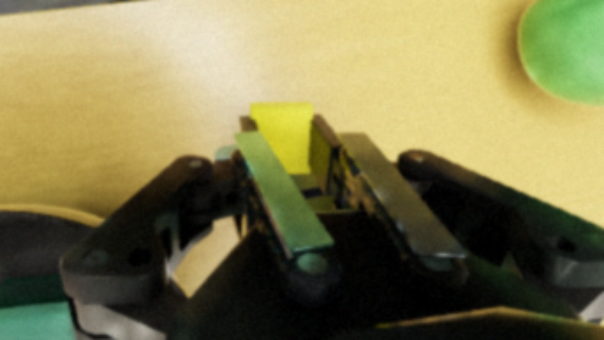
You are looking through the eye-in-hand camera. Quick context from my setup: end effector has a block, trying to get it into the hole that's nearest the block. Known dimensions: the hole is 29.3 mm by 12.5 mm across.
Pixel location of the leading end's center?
[279, 170]

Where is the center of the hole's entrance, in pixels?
[316, 192]

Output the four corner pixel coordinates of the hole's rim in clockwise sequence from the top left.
[283, 194], [339, 183], [350, 190], [291, 201]

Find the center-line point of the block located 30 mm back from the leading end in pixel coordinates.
[280, 109]

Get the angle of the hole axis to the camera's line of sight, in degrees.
72 degrees

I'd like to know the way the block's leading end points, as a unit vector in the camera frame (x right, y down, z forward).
[0.01, 0.98, 0.20]

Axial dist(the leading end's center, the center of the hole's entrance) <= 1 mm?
No

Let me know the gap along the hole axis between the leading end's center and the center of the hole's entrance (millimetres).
13.5 mm

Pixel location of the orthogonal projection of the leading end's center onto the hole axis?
[312, 165]

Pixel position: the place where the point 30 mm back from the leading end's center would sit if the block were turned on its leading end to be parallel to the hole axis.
[270, 109]

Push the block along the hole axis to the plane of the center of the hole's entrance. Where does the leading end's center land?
[282, 197]

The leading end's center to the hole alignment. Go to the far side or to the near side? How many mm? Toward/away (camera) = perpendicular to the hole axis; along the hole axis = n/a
Can't tell exactly from this view: somewhere between 3.0 mm to the near side and 9.0 mm to the far side. A closer look or another angle would help.

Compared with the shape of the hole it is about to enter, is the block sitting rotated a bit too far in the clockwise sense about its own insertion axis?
Yes

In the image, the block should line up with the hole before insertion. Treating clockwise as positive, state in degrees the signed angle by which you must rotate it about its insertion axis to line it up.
-11°

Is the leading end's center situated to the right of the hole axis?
No

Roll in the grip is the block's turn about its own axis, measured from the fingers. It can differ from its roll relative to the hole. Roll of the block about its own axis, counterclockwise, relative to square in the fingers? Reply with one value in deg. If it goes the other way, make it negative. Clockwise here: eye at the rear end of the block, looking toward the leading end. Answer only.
-5

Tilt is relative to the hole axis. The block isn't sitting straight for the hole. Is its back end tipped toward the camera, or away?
Toward

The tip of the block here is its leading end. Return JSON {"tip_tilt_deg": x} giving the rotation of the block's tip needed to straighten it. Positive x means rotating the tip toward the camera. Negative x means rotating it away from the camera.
{"tip_tilt_deg": 5}

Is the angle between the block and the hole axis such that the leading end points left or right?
Left

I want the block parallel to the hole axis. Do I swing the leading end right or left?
Right

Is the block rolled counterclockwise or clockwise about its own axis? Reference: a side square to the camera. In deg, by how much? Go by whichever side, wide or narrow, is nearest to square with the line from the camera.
Counterclockwise, 6 degrees

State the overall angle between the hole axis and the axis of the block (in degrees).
10 degrees
